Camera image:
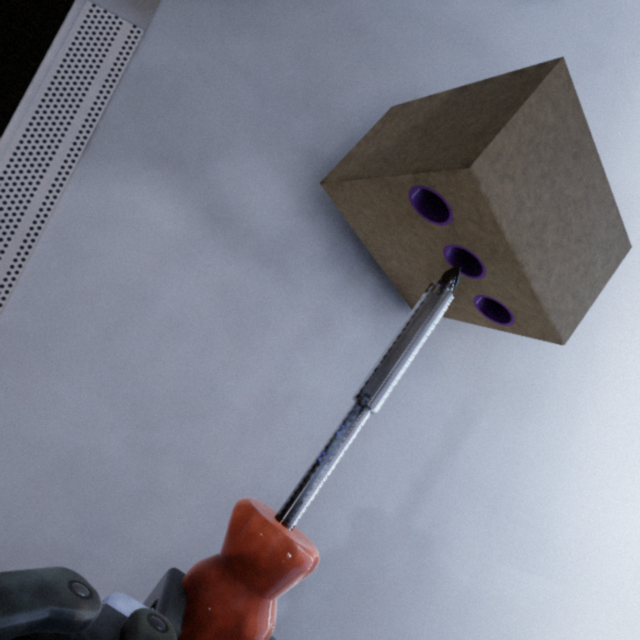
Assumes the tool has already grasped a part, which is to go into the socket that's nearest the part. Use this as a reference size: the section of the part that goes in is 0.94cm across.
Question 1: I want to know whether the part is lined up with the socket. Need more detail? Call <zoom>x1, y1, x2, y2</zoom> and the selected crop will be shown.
<zoom>400, 220, 530, 350</zoom>
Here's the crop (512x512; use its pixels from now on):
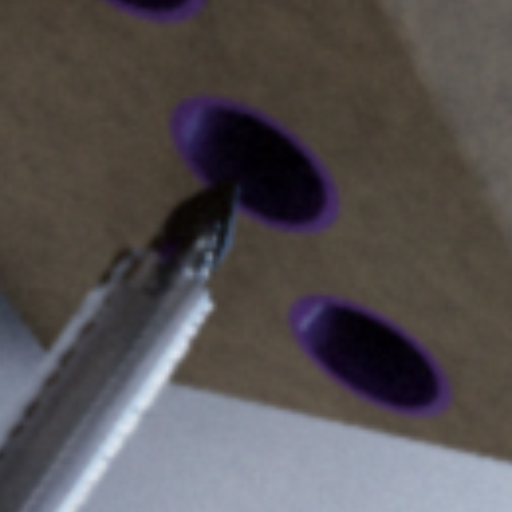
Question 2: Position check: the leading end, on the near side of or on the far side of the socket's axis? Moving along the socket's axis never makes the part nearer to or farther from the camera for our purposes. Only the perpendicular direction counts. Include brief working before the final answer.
Leading end at (234, 181), socket at (252, 166)
Gap along the axis ≈ 5.3 mm
Pushed straight in, it lands at (267, 138)
Its miss has a component of 31.2 px to the near side
Scale that way ≈ 5.7 px/mm
Offset = 31.2 / 5.7 = 5.5 mm
Answer: Near side
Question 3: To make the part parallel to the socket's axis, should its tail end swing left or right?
Left
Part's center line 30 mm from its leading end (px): (48, 452)
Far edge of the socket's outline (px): (228, 196)
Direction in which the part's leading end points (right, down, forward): [0.58, -0.79, 0.21]
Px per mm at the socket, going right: 11.1
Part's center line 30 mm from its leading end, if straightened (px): (31, 435)
